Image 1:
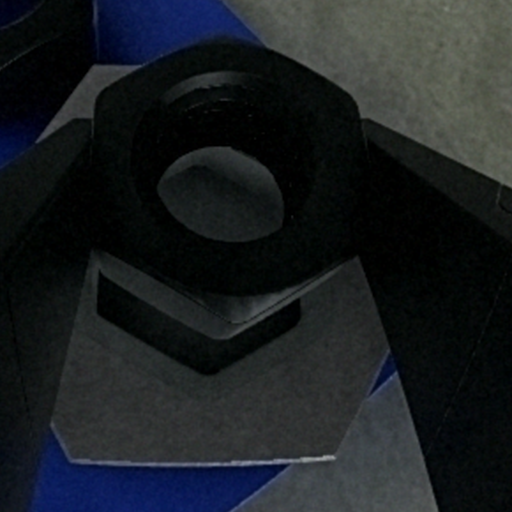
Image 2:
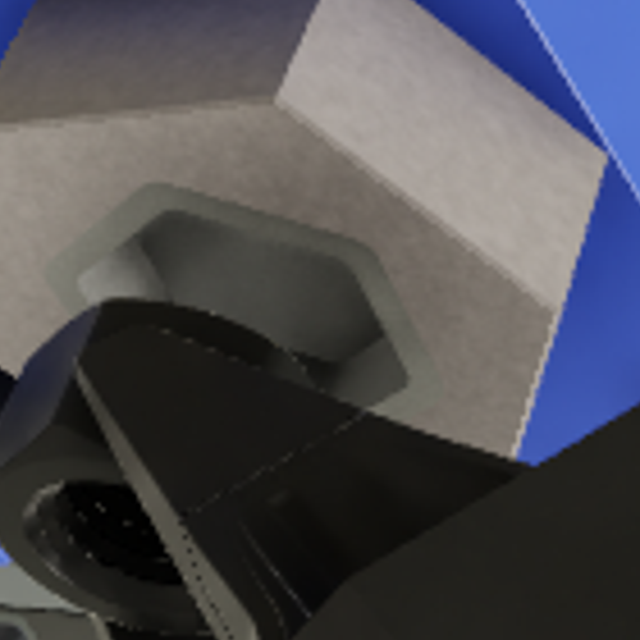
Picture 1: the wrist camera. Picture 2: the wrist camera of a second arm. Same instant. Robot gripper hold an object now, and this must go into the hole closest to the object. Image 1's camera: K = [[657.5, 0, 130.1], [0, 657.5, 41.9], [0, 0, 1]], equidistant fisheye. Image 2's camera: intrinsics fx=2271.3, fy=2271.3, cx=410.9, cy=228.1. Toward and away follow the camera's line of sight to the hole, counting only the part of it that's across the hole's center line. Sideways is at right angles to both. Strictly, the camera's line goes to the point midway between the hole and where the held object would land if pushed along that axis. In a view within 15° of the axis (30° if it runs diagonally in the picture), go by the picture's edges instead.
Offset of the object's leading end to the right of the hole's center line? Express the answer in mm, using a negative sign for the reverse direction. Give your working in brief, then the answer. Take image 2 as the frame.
Leading end at (190, 395), hole at (243, 331)
Gap along the axis ≈ 13.8 mm
Pushed straight in, it lands at (221, 322)
Its miss has a component of 23.5 px left
Scale that way ≈ 6.92 px/mm
Offset = 23.5 / 6.92 = 3.4 mm
Answer: -3.4
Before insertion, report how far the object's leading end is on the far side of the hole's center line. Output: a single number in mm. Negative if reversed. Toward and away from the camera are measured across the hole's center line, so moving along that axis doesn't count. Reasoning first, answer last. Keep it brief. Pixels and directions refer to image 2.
Image 2: leading end at (190, 395), hole at (243, 331)
Image 1: leading end at (216, 213), hole at (206, 250)
Let g be the gap along the axis, d the offset away from image 2's camera, and s the offset to the right in image 2
s ≈ -3.4 mm
In image 2 it looks 11.0 mm out along the axis: 0.8 g + 0.59 d = 11.0
In image 1 it looks -0.5 mm across the axis (right is positive): -0.98 d + 0.18 s = -0.5
Solving: g = 13.8 mm, d = -0.1 mm
Answer: -0.1
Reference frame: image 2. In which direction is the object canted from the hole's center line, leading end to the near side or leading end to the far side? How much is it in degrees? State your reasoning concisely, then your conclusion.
If it were straight, the object would be seen about 56° from end-on
It's seen about 56° from end-on
Its rear end leans 56 - 56 = 0°
Answer: 0°
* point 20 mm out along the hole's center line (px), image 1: (216, 221)
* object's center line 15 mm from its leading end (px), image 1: (225, 187)
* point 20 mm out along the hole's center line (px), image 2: (198, 438)
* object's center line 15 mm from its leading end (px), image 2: (156, 479)
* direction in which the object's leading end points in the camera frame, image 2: [0.24, -0.72, 0.65]
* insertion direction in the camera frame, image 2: [0.26, -0.72, 0.65]
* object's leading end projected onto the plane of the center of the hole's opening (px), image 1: (209, 234)
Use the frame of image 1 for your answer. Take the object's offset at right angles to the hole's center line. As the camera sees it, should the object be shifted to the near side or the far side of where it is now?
the near side
